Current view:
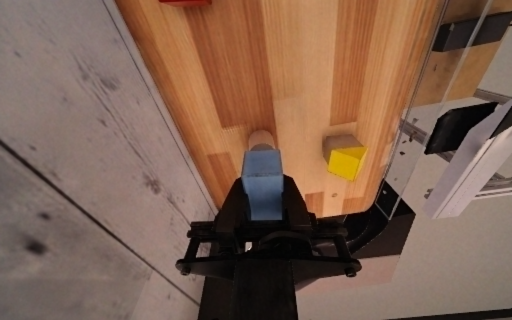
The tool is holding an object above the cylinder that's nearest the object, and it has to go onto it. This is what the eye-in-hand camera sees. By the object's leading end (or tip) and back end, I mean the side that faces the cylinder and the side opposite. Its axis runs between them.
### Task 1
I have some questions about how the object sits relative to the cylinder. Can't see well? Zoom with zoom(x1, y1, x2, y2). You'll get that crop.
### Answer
zoom(230, 130, 330, 230)
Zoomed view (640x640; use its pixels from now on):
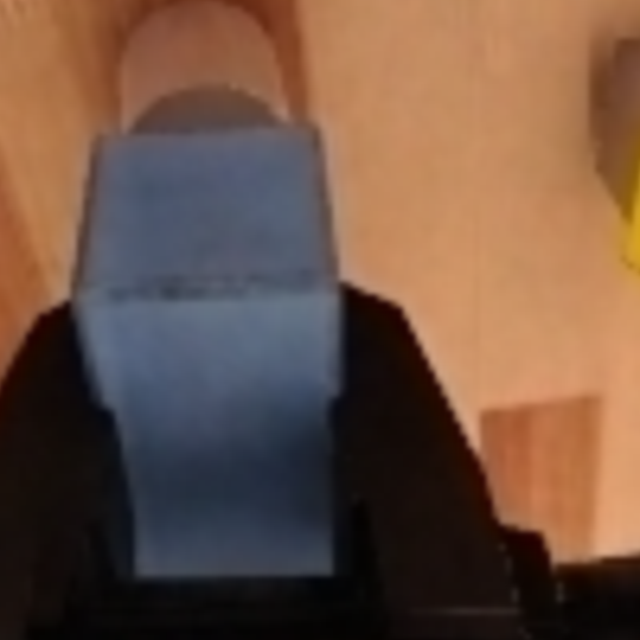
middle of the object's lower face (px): (222, 302)
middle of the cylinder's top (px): (208, 159)
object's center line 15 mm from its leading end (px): (222, 385)
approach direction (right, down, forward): [-0.03, -0.59, 0.80]
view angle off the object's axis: 44 degrees
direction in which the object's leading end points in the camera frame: [0.04, -0.62, 0.78]
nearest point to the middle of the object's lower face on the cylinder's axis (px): (224, 303)
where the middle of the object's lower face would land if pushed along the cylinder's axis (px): (206, 159)

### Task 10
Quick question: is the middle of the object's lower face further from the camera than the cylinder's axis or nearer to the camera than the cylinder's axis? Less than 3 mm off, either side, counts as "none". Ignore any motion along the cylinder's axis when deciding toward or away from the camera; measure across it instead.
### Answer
none

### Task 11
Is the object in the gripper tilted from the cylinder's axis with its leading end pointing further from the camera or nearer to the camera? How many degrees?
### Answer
nearer, 2 degrees

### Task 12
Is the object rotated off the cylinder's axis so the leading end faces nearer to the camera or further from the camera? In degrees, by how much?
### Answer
nearer, 2 degrees

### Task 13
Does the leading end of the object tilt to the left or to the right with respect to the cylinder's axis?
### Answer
right

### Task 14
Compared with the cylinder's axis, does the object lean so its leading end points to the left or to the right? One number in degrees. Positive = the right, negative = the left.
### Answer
4
